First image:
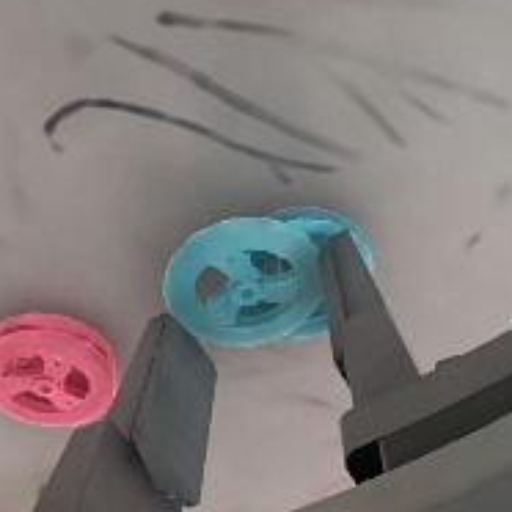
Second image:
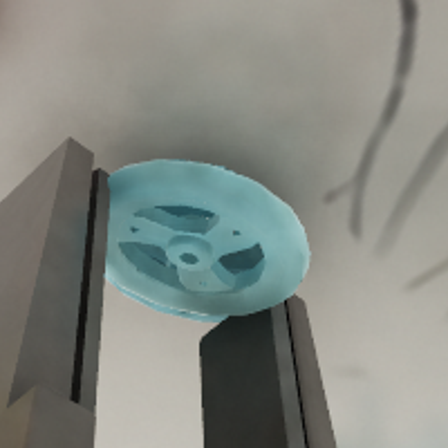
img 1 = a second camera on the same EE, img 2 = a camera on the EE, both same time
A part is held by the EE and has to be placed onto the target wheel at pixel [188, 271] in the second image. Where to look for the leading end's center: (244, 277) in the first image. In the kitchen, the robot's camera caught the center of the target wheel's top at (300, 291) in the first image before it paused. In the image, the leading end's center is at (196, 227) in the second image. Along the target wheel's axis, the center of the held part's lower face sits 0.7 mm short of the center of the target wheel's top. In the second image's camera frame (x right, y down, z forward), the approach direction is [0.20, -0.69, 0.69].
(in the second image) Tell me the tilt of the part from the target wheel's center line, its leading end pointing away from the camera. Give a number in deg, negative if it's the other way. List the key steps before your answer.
If it were straight, the part would be seen about 56° from end-on
It's seen about 56° from end-on
Its tail end leans 56 - 56 = 0°
=> 0

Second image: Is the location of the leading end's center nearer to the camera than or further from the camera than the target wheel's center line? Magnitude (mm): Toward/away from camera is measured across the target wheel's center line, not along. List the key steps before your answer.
The second image: leading end at (196, 227), target wheel at (188, 271)
The first image: leading end at (244, 277), target wheel at (300, 291)
Let g be the gap along the axis, d the offset away from the second image's camera, and s the offset to the right in the second image
s ≈ -0.3 mm
In the second image it looks -5.9 mm out along the axis: 0.85 g + 0.52 d = -5.9
In the first image it looks -9.4 mm across the axis (right is positive): 0.74 d + 0.67 s = -9.4
Solving: g = 0.7 mm, d = -12.4 mm
=> 12.4 mm nearer

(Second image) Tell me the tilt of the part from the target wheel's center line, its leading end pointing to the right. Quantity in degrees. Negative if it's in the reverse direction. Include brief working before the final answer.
Leading end at (196, 227)
10 mm back along its center line: (181, 291)
If it were straight, that would be at (181, 292)
The difference has a component of 0.3 px to the right
At about 7.95 px/mm, that's 0.3 / 7.95 = 0.0 mm
Its tail end leans asin(0.0 / 10) = 0° that way
=> 0
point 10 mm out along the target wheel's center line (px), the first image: (310, 325)
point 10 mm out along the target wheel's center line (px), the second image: (173, 334)
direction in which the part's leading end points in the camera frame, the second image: [0.20, -0.69, 0.70]
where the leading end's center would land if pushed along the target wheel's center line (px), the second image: (197, 222)
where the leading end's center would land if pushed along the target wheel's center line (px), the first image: (244, 274)

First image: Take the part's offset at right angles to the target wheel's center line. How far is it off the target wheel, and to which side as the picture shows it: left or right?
9.8 mm to the left

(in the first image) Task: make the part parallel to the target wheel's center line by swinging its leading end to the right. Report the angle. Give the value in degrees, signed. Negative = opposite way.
0

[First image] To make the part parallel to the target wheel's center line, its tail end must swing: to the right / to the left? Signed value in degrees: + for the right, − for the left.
0
